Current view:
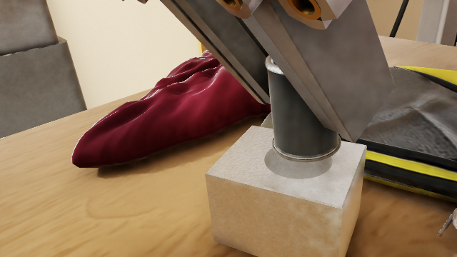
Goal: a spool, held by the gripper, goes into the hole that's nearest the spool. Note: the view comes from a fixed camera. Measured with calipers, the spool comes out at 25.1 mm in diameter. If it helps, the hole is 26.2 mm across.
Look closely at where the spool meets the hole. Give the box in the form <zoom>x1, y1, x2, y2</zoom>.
<zoom>230, 50, 380, 200</zoom>
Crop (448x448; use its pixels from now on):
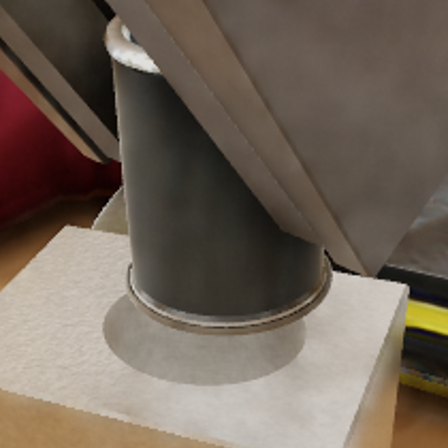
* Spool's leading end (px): (226, 276)
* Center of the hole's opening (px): (202, 326)
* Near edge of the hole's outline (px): (200, 385)
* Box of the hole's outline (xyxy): [102, 275, 306, 385]
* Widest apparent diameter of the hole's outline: 204 px
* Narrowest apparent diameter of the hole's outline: 110 px
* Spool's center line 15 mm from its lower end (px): (221, 169)
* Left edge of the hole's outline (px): (102, 322)
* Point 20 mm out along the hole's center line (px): (204, 189)
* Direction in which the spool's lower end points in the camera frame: [0.15, 0.86, 0.50]
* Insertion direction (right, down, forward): [0.08, 0.88, 0.47]
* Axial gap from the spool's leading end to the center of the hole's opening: 9 mm
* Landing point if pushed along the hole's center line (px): (225, 338)
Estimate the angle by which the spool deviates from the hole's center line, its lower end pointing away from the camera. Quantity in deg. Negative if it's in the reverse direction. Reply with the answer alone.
3
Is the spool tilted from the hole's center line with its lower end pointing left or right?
Right
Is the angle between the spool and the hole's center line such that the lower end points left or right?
Right
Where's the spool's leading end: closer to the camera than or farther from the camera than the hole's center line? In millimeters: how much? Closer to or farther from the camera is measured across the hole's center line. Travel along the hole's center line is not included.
Closer, 3 mm
